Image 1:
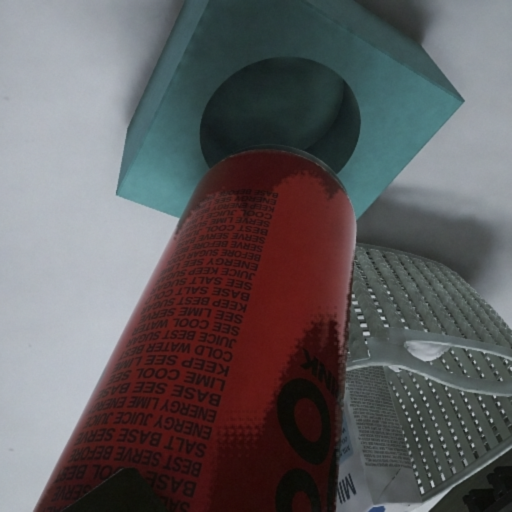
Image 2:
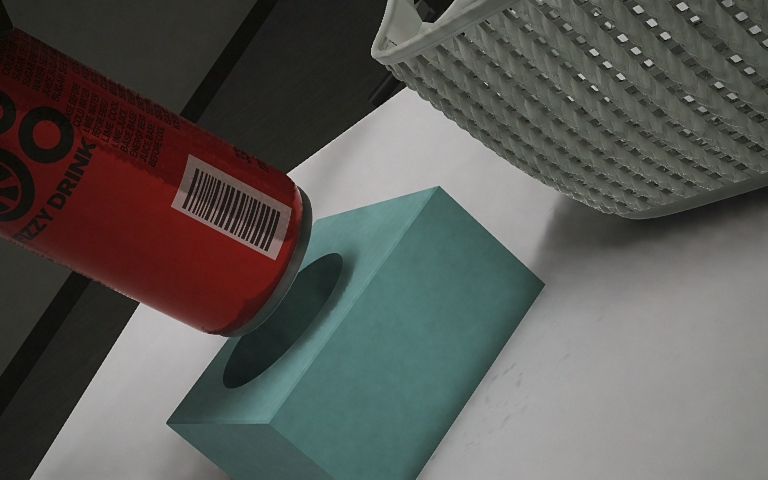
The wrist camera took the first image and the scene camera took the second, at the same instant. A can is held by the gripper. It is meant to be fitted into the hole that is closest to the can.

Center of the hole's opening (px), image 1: (280, 136)
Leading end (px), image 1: (275, 209)
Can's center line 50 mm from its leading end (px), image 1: (246, 314)
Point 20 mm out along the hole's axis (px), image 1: (288, 168)
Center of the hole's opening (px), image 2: (282, 319)
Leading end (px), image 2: (265, 263)
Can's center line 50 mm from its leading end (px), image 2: (132, 195)
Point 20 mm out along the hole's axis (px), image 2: (237, 281)
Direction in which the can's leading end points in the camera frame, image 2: [0.79, 0.43, 0.45]
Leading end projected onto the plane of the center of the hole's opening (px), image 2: (311, 303)
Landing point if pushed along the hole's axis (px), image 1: (269, 175)
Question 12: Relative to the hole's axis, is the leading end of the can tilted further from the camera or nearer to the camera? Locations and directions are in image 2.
Further
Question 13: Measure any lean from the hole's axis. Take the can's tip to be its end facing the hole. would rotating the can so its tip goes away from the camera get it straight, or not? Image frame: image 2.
no
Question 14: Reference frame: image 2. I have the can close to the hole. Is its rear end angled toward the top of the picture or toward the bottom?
Bottom
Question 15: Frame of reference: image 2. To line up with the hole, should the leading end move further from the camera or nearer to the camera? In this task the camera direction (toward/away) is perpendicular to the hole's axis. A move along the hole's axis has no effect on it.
Further
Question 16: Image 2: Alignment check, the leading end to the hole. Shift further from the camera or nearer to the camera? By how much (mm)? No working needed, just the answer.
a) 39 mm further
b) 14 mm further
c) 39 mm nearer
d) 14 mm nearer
b
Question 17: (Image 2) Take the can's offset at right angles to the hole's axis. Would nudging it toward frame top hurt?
Yes
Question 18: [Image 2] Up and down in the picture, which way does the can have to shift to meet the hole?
Down
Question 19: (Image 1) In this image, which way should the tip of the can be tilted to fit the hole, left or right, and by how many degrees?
Left, 15 degrees
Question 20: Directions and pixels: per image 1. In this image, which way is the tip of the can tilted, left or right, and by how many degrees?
Right, 15 degrees
